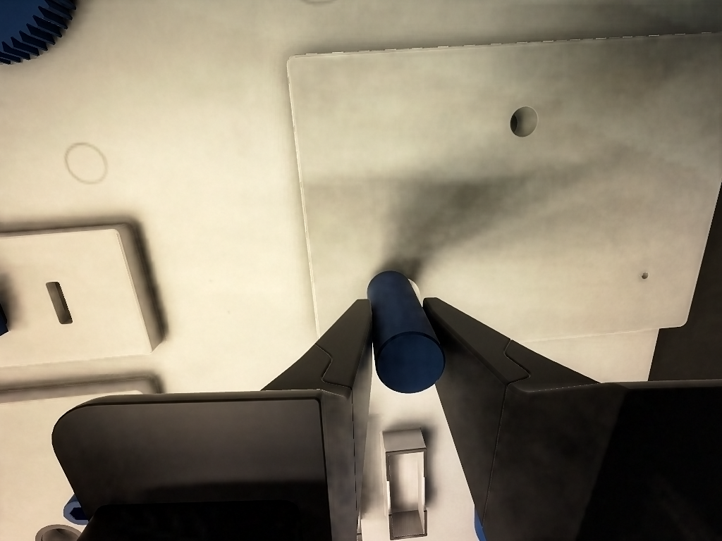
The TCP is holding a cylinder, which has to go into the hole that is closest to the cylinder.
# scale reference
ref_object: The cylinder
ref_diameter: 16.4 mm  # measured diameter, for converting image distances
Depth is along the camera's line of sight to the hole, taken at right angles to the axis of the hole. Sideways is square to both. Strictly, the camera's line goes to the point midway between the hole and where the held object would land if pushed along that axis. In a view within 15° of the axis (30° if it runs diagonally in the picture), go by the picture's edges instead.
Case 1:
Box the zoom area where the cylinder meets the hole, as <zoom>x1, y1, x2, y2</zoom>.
<zoom>270, 210, 470, 410</zoom>
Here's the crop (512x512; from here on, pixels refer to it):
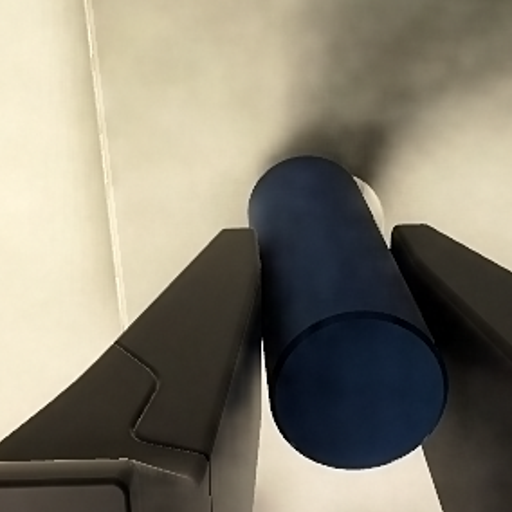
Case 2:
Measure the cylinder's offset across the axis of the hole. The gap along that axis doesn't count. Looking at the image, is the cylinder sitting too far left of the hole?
Yes
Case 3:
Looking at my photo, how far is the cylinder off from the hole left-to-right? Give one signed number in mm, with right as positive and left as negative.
-1.9 mm
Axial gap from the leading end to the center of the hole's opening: 2.7 mm
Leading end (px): [305, 210]
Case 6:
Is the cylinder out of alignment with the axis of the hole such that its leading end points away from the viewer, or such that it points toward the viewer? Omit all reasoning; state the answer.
Away
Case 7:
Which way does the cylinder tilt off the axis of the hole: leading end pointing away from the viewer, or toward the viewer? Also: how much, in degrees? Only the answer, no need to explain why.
Away, 3°
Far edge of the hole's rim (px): [345, 273]
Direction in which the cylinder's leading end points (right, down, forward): [-0.02, -0.29, 0.96]
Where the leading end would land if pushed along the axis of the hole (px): [302, 203]
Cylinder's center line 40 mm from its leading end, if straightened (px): [363, 358]
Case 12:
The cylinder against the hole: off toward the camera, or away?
toward the camera
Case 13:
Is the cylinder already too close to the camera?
Yes
